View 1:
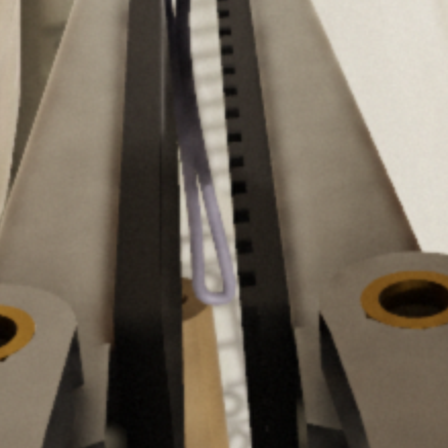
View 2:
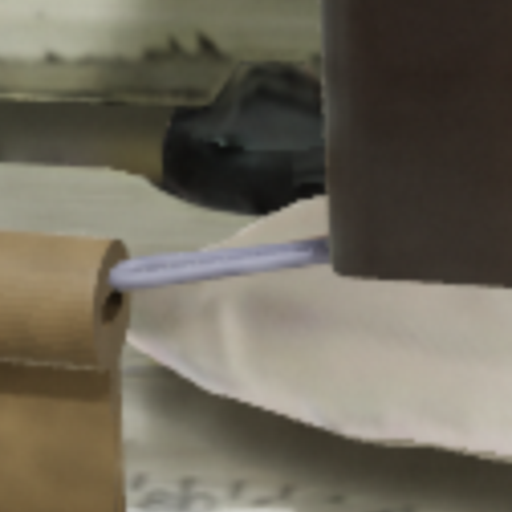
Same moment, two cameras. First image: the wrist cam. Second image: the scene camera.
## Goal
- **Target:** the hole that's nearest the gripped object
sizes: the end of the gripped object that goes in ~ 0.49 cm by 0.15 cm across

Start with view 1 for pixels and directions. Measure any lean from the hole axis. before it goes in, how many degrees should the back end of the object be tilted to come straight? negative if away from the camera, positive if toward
-11°
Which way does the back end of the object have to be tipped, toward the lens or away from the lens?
Away from the lens
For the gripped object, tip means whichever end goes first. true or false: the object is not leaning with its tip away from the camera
false
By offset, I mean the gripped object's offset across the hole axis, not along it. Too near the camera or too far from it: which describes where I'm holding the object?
Too near the camera.
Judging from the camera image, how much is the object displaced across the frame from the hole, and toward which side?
6 mm toward the right
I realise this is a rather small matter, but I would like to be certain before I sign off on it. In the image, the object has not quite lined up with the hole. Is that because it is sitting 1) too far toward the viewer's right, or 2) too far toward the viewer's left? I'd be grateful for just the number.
1
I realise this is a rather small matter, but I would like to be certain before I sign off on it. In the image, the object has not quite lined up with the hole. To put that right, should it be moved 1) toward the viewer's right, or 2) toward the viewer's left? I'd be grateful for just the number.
2
